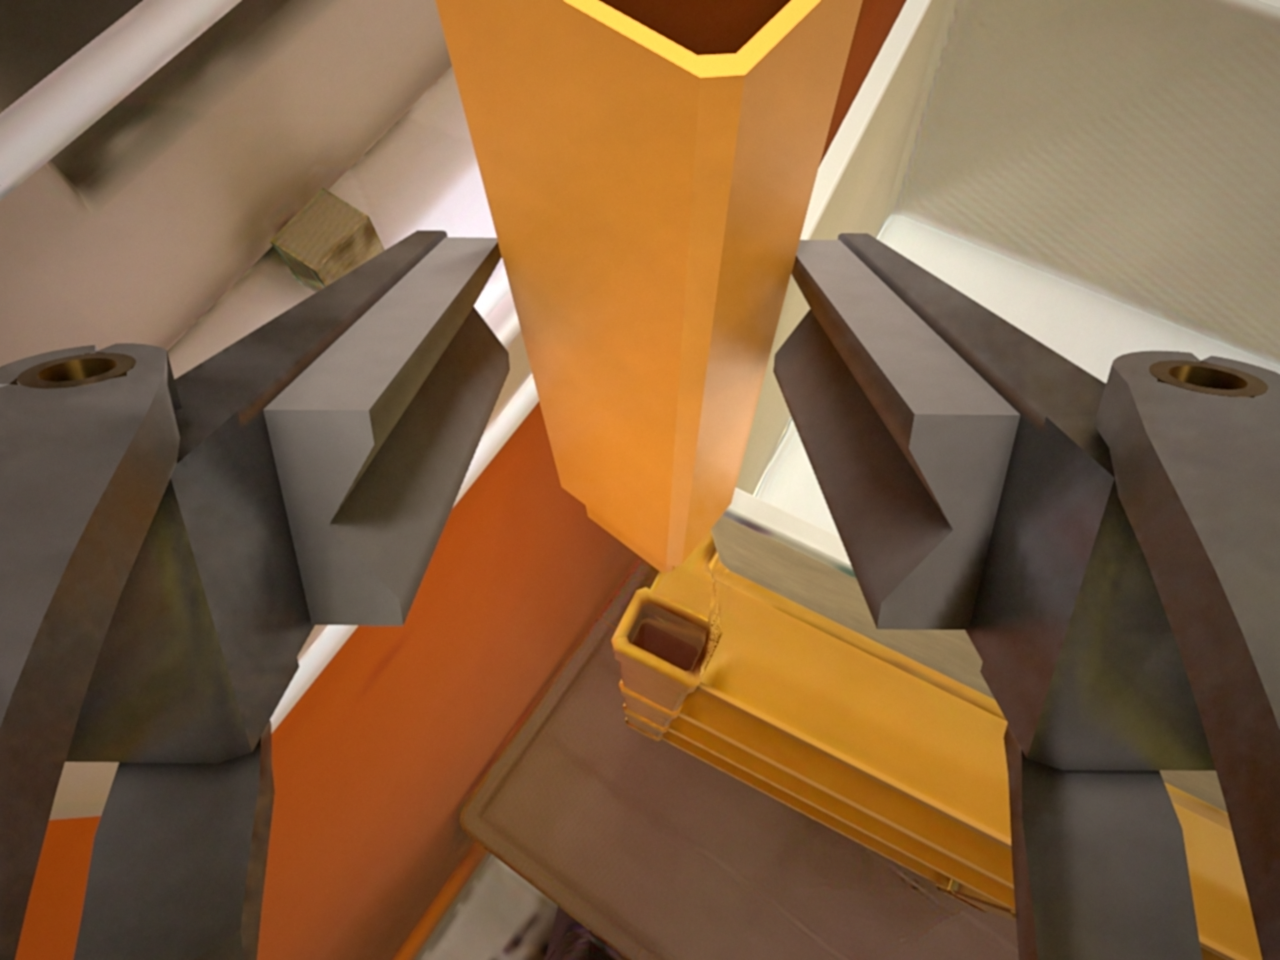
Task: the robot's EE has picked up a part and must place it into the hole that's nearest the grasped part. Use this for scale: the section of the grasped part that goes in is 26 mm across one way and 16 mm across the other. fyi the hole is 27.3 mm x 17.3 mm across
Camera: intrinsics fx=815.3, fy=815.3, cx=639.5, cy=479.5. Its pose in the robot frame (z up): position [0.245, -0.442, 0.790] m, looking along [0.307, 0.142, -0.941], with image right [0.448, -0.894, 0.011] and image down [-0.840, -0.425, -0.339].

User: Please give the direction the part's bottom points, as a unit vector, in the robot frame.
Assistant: [-0.04, -0.04, -1.00]
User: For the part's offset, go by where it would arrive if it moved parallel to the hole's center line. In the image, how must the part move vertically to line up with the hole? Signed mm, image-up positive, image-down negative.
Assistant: -9.4 mm
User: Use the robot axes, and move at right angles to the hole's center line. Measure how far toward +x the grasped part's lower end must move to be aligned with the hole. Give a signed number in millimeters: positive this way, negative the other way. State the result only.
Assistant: -3.8
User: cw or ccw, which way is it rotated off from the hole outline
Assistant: cw
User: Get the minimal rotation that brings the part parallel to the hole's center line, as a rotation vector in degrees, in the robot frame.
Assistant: [2, -2, 0]
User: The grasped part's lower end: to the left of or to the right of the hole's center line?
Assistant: Left
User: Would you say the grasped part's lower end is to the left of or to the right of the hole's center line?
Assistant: Left
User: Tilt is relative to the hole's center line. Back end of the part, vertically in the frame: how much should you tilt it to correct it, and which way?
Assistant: 2.9°, down
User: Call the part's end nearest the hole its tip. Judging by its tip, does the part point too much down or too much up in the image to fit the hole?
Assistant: down
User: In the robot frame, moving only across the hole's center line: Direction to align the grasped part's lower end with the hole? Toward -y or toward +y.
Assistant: -y
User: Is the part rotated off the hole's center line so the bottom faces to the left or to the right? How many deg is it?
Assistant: Right, 1.2 degrees
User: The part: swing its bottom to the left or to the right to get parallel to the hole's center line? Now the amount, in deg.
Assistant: Left, 1.2 degrees
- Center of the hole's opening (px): [667, 636]
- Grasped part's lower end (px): [645, 519]
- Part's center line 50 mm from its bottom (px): [644, 425]
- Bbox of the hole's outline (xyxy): [624, 599, 710, 674]
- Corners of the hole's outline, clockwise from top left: [644, 599], [710, 632], [690, 674], [624, 640]
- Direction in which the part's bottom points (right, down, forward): [0.01, 0.39, 0.92]
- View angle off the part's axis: 20.0 degrees
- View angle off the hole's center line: 9.3 degrees
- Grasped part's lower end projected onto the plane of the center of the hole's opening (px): [639, 611]
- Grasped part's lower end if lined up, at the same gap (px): [688, 557]
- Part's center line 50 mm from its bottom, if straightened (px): [649, 438]
